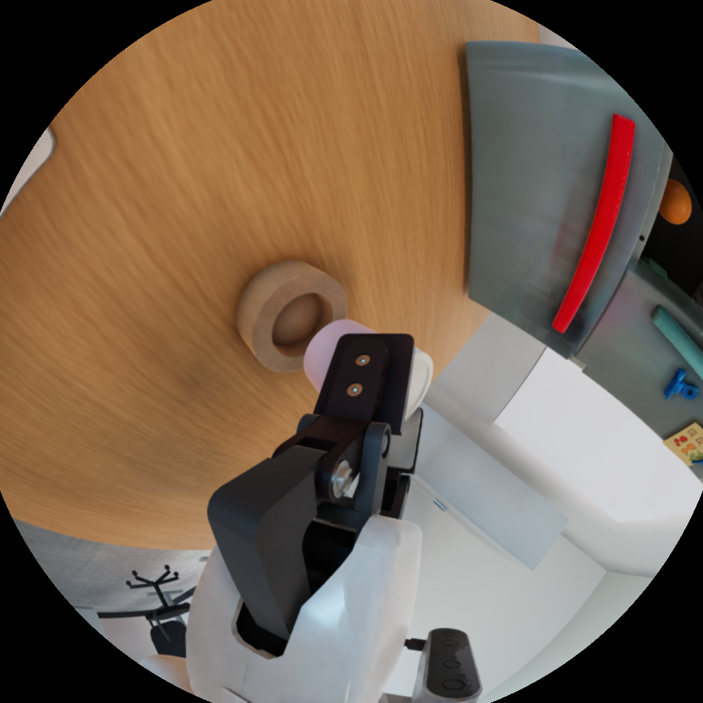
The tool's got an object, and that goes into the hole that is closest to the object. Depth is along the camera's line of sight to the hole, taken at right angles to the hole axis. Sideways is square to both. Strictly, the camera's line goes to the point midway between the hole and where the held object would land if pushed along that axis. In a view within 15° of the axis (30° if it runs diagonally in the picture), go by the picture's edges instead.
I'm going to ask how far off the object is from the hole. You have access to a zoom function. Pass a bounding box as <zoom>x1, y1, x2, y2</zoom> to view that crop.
<zoom>230, 260, 400, 430</zoom>
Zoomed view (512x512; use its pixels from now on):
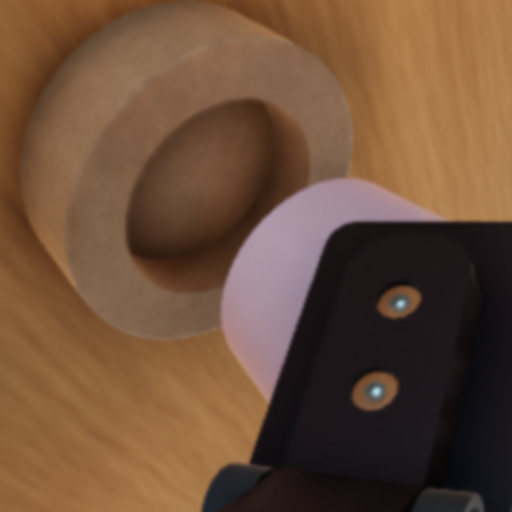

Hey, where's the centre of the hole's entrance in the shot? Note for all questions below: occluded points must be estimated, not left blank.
[223, 200]

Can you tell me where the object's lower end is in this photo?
[318, 281]

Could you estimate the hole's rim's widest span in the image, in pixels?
219 px

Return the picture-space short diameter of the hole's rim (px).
155 px

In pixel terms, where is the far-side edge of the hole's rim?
[276, 246]

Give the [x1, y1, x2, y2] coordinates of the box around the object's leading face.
[220, 178, 405, 375]

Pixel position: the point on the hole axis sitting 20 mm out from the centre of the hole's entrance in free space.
[275, 245]

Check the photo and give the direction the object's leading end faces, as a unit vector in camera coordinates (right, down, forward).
[-0.61, -0.48, 0.63]

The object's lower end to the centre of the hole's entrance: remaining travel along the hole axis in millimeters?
32.4 mm

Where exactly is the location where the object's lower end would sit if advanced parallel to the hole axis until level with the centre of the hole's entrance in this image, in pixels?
[229, 204]

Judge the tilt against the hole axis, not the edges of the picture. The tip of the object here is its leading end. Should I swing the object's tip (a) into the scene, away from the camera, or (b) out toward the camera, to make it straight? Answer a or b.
b

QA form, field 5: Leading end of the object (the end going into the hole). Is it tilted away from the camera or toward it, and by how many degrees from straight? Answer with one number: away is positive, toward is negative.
6°

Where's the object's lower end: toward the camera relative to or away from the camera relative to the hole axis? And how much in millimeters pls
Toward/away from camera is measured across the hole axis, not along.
Away, 2.4 mm
